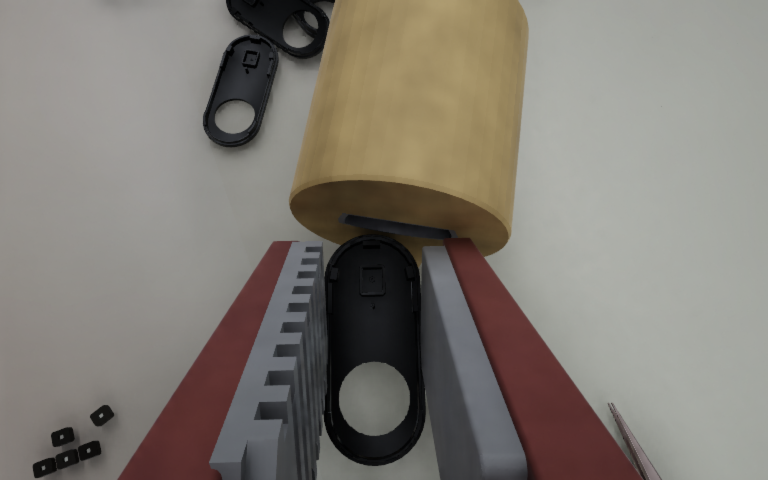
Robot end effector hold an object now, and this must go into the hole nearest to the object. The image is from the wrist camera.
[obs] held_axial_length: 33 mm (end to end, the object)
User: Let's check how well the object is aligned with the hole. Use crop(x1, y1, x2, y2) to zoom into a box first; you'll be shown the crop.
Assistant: crop(120, 50, 550, 480)
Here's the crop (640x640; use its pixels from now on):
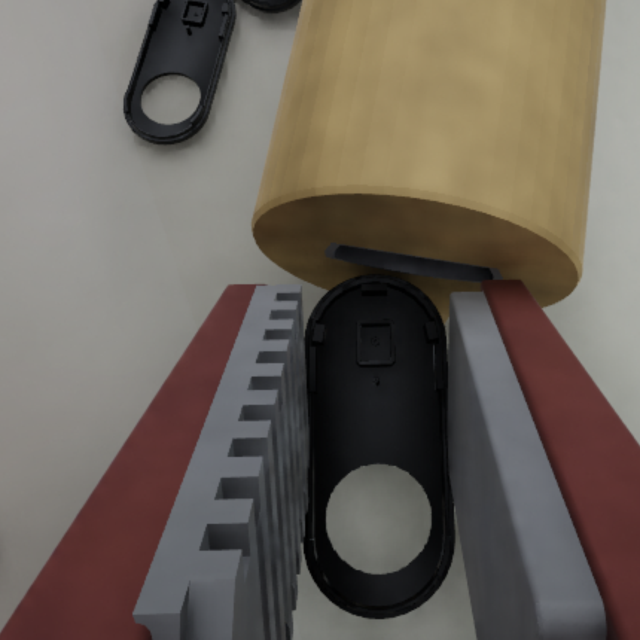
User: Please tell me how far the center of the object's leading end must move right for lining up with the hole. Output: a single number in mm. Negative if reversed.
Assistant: 3.7
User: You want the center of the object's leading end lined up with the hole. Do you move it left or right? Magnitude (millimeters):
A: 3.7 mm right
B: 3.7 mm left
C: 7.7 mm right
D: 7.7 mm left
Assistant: A
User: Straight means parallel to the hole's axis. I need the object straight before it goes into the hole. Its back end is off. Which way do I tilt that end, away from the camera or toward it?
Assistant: Toward the camera.
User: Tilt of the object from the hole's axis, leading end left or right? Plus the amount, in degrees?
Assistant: left, 10°
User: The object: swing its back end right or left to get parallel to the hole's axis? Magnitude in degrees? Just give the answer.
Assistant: left, 10°
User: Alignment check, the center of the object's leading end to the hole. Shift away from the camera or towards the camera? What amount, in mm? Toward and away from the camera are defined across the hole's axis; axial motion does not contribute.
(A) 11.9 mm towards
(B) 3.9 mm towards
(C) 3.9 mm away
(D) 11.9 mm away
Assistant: B
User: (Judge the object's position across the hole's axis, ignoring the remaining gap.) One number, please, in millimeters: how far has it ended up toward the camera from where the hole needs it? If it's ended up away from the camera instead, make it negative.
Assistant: -3.9 mm
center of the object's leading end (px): [374, 273]
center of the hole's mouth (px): [413, 265]
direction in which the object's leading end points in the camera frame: [-0.02, -0.97, 0.26]
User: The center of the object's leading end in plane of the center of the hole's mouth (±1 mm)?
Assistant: yes
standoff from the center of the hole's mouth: 0.2 mm
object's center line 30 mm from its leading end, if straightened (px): [319, 584]
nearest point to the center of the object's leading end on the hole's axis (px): [413, 267]
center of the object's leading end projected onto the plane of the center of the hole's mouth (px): [374, 271]
